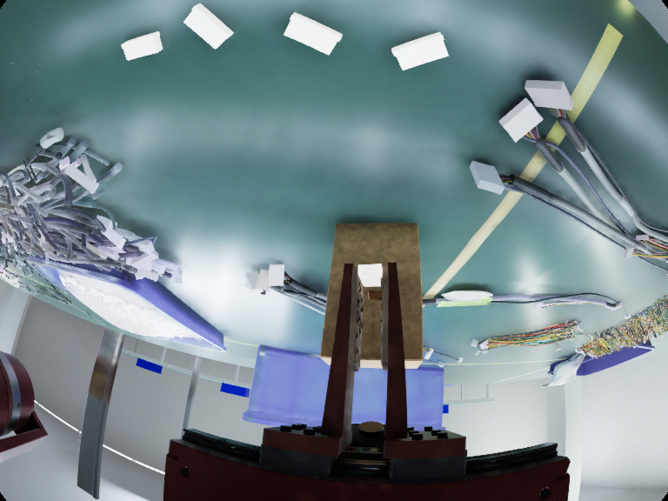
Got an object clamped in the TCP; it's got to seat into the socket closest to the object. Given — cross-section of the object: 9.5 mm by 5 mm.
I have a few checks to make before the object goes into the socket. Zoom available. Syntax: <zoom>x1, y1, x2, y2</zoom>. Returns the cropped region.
<zoom>320, 210, 440, 330</zoom>
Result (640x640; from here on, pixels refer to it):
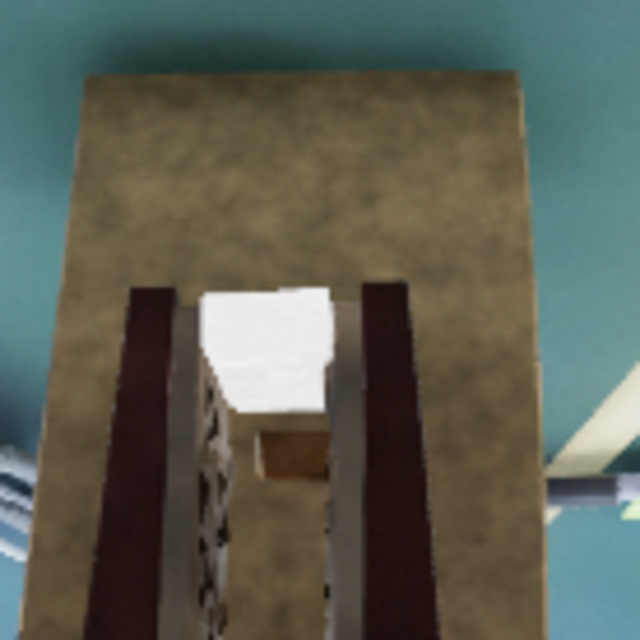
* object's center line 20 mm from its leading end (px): (265, 322)
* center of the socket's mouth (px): (304, 454)
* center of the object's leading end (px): (282, 383)
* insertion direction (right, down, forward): [0.16, 0.53, 0.83]
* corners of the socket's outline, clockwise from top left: (257, 429), (352, 430), (351, 480), (254, 479)
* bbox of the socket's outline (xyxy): [254, 429, 352, 480]
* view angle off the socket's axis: 23°
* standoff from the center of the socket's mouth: 30.2 mm
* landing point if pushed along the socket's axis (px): (294, 509)
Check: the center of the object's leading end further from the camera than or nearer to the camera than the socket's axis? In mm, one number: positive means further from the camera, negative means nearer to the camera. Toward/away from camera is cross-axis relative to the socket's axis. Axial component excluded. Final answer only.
-6.1
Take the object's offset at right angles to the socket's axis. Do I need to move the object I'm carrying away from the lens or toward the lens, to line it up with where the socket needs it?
I need to move it away from the lens.
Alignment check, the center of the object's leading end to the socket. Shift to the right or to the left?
right
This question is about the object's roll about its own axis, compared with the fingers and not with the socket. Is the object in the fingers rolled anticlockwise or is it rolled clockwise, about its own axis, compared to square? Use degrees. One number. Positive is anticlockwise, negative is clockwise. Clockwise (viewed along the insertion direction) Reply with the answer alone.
1
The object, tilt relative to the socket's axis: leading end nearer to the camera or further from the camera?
further
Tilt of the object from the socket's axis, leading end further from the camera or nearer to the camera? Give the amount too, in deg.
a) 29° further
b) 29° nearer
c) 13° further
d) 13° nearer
c
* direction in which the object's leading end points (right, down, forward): [0.19, 0.33, 0.93]
